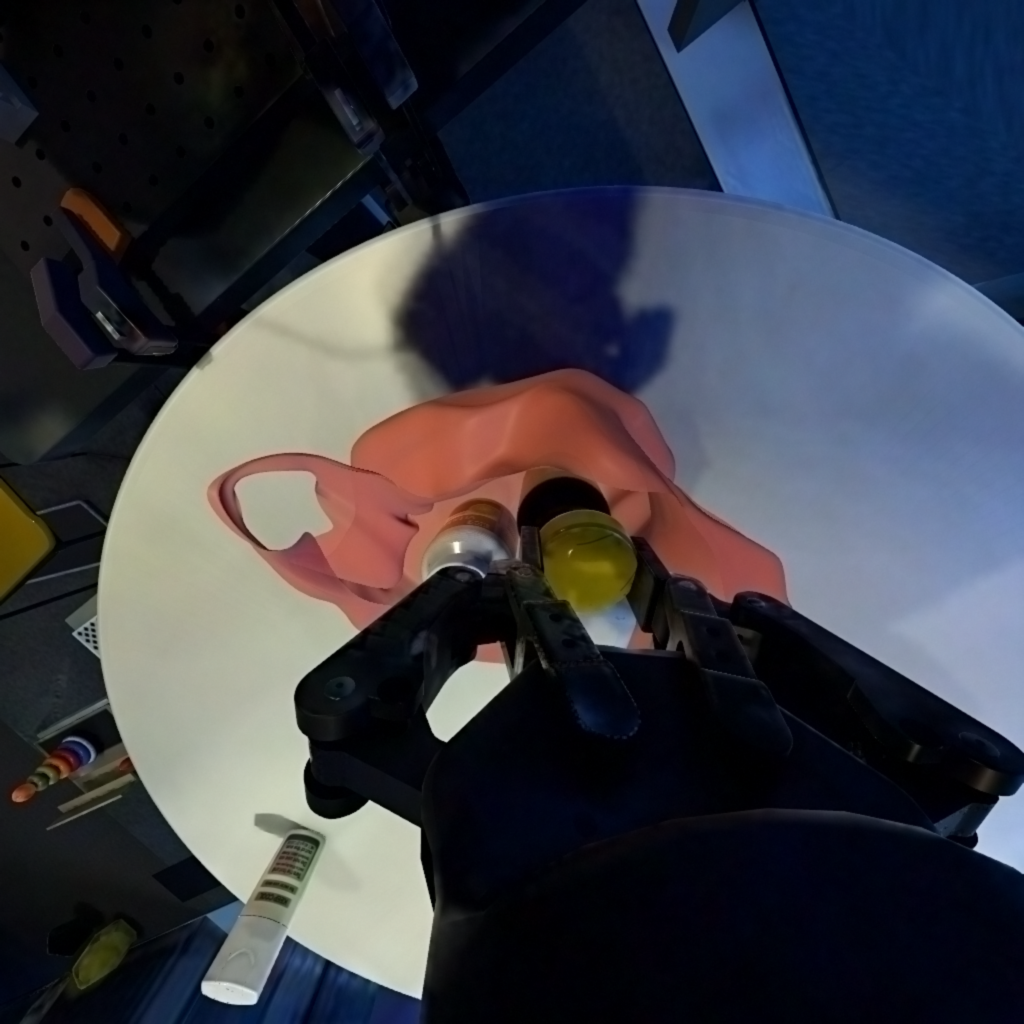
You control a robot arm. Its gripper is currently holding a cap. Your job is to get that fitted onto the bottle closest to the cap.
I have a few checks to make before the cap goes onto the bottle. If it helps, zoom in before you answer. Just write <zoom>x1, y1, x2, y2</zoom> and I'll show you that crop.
<zoom>490, 430, 690, 630</zoom>
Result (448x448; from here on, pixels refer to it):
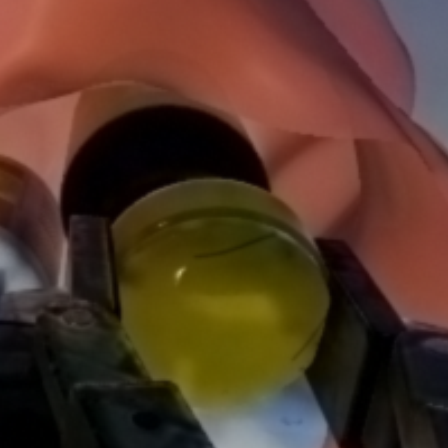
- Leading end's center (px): (204, 274)
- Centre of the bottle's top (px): (171, 251)
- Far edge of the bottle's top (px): (184, 318)
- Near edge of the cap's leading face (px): (186, 180)
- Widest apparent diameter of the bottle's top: 153 px
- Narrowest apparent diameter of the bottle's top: 139 px
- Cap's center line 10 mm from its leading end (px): (211, 307)
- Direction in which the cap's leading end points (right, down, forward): [0.03, -0.48, 0.88]
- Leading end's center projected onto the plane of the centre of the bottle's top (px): (193, 229)
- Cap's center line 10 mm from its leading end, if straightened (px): (209, 298)
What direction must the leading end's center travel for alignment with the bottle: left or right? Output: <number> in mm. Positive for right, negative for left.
-5.4
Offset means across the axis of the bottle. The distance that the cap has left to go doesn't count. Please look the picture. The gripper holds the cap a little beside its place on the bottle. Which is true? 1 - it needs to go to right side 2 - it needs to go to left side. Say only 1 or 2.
2
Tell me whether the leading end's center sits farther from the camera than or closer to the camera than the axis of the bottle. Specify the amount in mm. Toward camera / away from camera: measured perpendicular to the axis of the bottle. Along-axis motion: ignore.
3.9 mm closer
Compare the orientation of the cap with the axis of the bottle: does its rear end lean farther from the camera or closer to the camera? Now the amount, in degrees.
11° farther
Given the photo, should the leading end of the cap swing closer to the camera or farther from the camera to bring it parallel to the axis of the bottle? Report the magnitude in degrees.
11° farther
